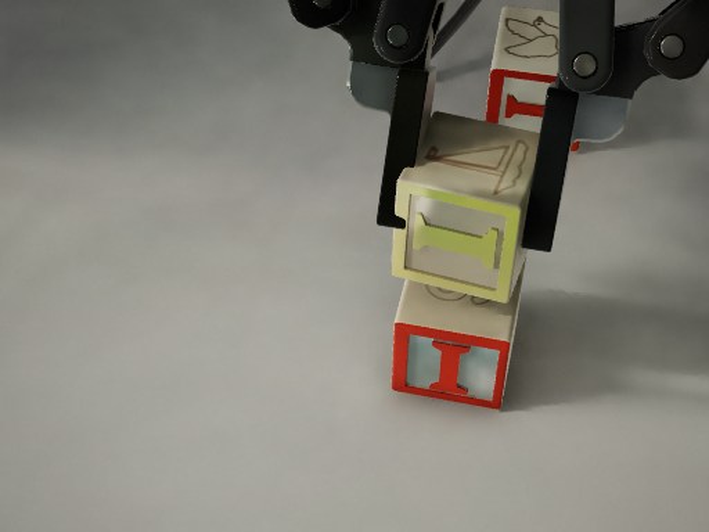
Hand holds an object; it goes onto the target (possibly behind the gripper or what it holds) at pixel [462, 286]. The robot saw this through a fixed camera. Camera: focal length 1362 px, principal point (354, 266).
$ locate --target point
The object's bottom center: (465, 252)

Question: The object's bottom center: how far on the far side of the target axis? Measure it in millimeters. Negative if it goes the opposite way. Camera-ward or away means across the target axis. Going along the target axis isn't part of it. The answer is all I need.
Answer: +0.3
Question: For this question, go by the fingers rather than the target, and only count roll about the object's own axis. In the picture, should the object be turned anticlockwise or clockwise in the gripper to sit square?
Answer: anticlockwise
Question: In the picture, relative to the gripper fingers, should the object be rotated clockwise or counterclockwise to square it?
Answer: It should be rotated counterclockwise.
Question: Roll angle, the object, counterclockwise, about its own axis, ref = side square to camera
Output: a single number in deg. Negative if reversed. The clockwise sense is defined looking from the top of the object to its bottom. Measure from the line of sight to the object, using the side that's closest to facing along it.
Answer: -10.9
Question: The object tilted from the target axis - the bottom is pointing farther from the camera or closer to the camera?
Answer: Closer
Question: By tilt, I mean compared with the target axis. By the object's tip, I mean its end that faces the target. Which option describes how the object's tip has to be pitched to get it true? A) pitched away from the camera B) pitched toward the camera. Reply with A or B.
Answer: A
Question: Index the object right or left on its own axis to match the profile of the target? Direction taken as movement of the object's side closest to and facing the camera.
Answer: Right
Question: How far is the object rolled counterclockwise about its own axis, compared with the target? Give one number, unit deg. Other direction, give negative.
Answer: -6.4
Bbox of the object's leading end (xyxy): [389, 203, 536, 305]
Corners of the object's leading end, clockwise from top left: (425, 203), (536, 229), (508, 305), (389, 276)
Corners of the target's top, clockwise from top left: (416, 232), (528, 251), (511, 343), (393, 322)
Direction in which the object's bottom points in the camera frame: [-0.04, 0.76, 0.65]
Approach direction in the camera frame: [-0.01, 0.65, 0.76]
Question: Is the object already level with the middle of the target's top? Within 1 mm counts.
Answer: No
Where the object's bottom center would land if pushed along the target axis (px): (461, 285)
